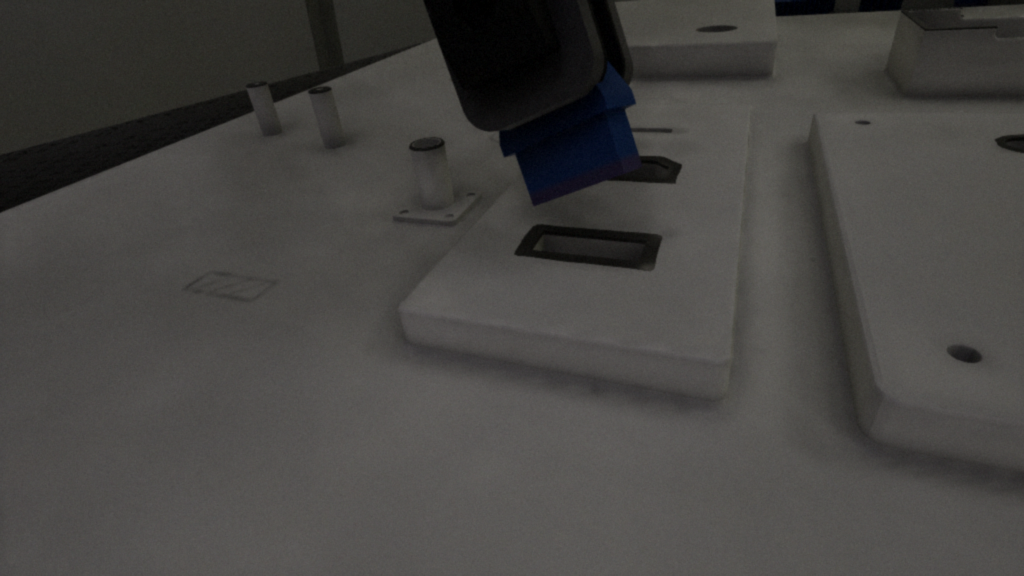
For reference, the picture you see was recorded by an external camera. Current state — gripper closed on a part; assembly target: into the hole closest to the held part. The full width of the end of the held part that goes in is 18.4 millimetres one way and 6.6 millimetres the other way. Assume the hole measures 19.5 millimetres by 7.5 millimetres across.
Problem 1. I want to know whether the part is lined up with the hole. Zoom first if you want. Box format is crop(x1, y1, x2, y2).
crop(440, 60, 700, 320)
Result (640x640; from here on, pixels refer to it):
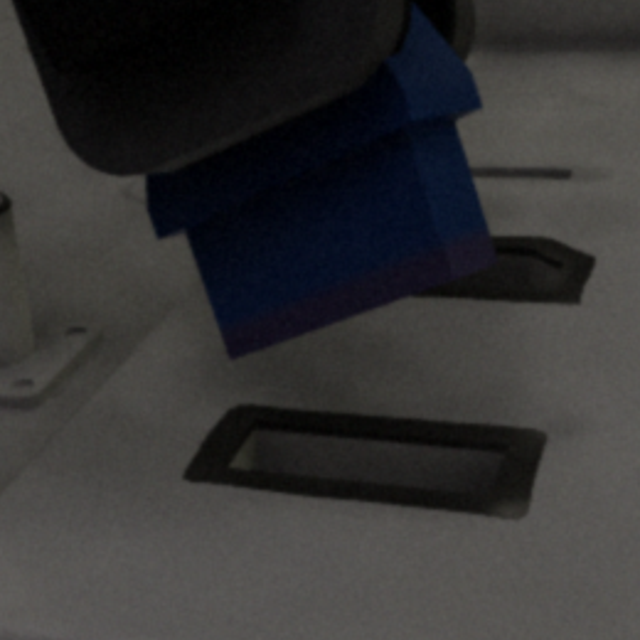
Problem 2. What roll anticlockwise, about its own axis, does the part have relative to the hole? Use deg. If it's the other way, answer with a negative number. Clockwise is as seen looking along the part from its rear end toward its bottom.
-13
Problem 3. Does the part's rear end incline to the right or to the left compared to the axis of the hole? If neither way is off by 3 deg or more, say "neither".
left
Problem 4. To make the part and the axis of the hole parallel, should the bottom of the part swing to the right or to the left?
left
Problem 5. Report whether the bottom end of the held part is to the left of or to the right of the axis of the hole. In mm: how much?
0.1 mm left
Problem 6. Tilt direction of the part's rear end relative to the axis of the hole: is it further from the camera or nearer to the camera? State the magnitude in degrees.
23 deg further
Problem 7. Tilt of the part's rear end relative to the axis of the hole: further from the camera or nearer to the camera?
further
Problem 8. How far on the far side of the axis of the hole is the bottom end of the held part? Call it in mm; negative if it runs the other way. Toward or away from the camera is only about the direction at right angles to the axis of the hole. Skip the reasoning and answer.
0.0
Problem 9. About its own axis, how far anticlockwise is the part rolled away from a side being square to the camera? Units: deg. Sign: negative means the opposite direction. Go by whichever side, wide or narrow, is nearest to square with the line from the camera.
-31
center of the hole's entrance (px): [363, 455]
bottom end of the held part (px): [359, 314]
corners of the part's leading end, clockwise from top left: [229, 361], [279, 342], [500, 263], [455, 280]
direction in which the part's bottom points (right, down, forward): [0.34, 0.93, 0.13]
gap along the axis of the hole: 10.9 mm
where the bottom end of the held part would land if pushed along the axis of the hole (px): [362, 455]
